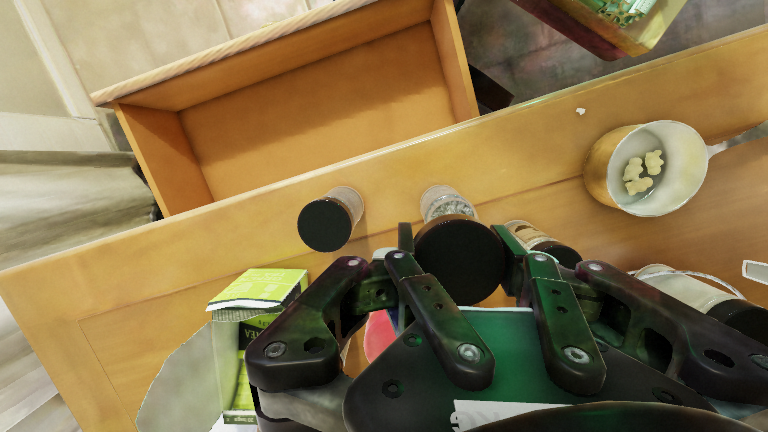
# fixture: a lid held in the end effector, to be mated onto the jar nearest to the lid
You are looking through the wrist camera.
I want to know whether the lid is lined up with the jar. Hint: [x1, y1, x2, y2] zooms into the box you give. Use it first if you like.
[330, 120, 530, 320]
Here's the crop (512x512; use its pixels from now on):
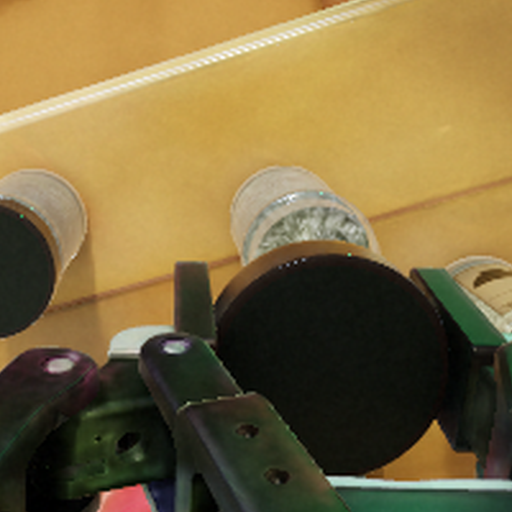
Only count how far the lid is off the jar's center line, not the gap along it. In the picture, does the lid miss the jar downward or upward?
It misses upward in the picture.
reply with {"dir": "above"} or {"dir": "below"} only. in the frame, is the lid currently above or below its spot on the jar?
{"dir": "above"}
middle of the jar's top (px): (309, 258)
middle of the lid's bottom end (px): (316, 348)
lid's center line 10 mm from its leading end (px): (325, 367)
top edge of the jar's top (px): (313, 191)
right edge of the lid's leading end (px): (429, 349)
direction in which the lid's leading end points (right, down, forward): [0.04, -0.23, 0.97]
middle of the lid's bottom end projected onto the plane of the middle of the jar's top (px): (263, 239)
